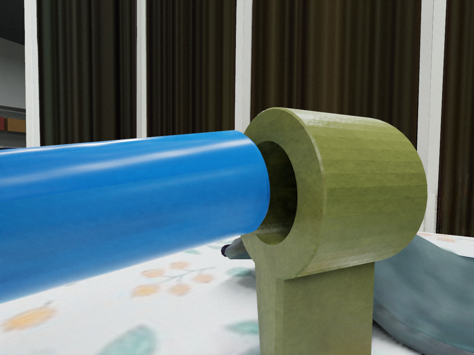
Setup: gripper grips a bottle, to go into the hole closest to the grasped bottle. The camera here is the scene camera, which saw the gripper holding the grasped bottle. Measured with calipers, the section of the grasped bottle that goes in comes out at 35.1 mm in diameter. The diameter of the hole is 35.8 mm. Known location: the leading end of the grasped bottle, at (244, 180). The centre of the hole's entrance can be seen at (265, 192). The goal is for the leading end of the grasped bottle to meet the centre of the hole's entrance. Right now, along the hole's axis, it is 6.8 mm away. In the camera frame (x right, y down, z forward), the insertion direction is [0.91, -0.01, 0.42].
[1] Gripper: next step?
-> Tilt the bottle's back end 8° toward the top of the picture, pivoting on its leading end. Move the bottle 0.0043 m toward the bottom of the picture and 0.0023 m to the near side. Then slide it straight in.
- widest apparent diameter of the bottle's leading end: 97 px
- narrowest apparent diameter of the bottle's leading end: 45 px
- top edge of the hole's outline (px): (263, 141)
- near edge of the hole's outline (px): (297, 192)
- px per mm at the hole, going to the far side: 1.5
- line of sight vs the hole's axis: 59°
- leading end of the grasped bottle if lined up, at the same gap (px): (247, 193)
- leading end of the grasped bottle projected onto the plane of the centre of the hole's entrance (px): (261, 180)
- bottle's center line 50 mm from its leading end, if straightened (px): (77, 183)
